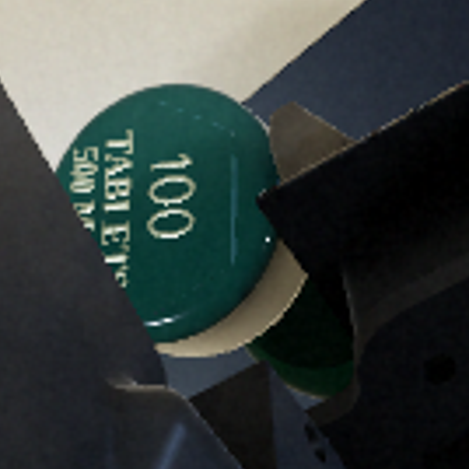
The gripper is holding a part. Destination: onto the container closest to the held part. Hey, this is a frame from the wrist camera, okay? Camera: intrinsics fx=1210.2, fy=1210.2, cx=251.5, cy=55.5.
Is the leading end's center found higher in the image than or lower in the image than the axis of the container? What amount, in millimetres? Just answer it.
9.7 mm higher
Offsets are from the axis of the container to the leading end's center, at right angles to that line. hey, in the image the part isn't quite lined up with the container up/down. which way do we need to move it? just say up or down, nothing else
down
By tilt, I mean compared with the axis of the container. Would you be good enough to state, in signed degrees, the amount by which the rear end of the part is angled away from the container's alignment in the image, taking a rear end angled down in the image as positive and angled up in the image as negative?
-14°
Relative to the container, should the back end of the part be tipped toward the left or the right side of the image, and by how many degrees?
Toward the right side, 7 degrees
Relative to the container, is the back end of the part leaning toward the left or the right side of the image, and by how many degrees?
Toward the left side, 7 degrees
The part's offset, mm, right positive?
-10.7 mm
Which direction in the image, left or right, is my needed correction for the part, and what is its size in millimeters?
Right, 10.7 mm
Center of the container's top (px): (311, 282)
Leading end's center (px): (202, 232)
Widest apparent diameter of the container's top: 174 px
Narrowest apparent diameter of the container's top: 165 px
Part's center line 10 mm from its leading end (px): (176, 218)
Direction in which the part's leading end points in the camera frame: [0.37, 0.34, 0.86]
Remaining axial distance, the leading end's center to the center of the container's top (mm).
Unclear when looking along the axis: about 26 to 49 mm. A side view would help.
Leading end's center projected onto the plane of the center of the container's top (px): (254, 228)
